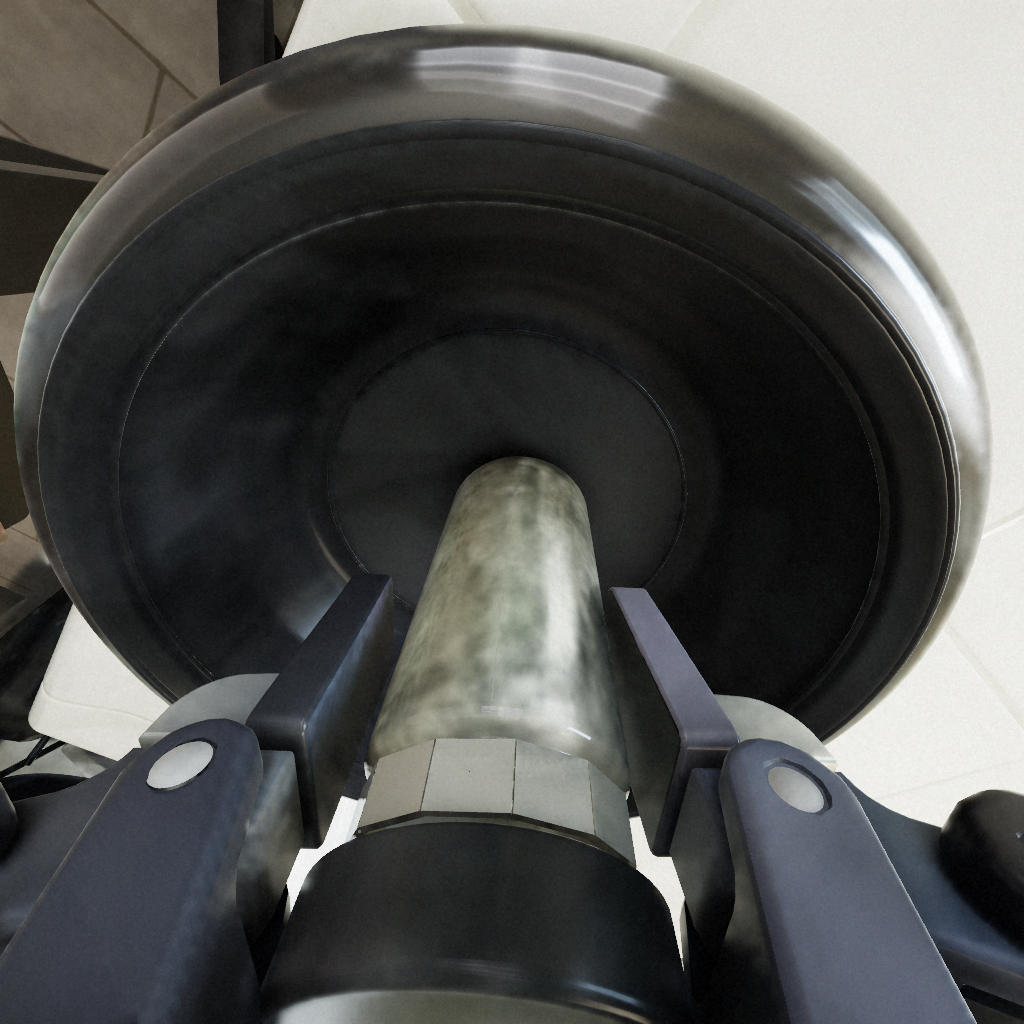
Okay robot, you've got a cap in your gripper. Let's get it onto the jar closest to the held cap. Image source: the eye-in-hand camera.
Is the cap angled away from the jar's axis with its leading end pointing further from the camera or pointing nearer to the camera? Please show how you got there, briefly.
If it were straight, the cap would be seen about 78° from end-on
It's seen about 72° from end-on
Its rear end leans 78 - 72 = 6° nearer to the camera, so its leading end points further from the camera
Answer: further
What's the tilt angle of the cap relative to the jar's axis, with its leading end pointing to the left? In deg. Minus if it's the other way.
0
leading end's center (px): x=484, y=919
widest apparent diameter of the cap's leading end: 368 px
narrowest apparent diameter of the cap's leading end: 163 px
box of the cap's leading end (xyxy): [303, 819, 669, 986]
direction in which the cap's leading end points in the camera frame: [0.05, -0.45, 0.89]
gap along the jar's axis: 4.2 mm
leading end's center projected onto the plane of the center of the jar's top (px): x=488, y=875
